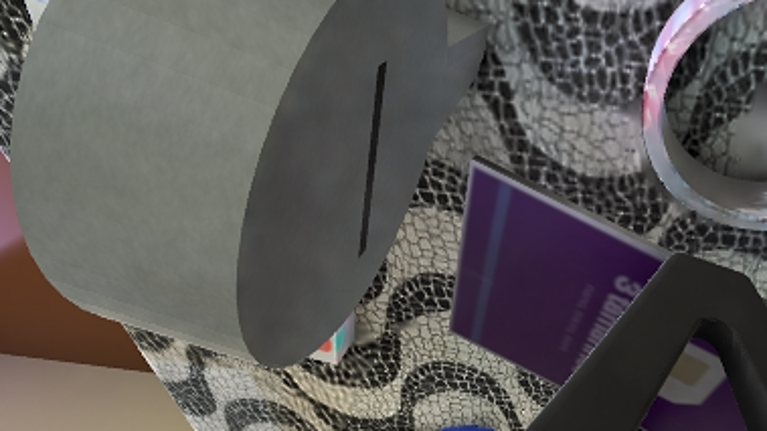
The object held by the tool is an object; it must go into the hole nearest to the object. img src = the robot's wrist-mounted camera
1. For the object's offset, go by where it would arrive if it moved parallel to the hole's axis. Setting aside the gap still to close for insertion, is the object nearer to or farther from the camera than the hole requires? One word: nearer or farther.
nearer
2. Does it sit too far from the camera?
No.
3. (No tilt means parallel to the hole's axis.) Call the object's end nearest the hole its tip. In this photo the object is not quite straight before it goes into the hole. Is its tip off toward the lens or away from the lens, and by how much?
Away from the lens, 9°
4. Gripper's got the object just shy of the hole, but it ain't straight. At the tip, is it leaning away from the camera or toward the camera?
Away
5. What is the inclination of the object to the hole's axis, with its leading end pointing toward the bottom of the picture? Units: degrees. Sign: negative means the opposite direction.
-7
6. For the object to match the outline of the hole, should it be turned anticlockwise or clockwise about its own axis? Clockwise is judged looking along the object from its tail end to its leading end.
Clockwise
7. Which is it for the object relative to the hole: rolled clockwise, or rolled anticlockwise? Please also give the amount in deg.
Anticlockwise, 10 deg
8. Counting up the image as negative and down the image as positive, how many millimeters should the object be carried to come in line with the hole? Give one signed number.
-12 mm
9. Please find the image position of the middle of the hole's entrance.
(371, 170)
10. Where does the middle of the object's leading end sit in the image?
(459, 257)
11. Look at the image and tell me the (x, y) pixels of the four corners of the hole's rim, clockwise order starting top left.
(378, 66), (387, 60), (365, 249), (358, 258)
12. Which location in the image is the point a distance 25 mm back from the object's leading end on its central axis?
(564, 310)
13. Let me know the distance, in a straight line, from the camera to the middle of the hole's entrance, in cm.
15.9 cm
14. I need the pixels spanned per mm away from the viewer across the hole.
1.3
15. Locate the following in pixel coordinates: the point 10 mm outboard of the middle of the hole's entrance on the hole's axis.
(408, 184)
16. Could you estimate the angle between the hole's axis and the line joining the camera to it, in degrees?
73 deg
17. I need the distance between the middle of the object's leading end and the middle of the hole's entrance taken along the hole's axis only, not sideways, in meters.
0.032 m
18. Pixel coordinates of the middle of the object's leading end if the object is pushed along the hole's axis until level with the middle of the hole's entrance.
(306, 203)
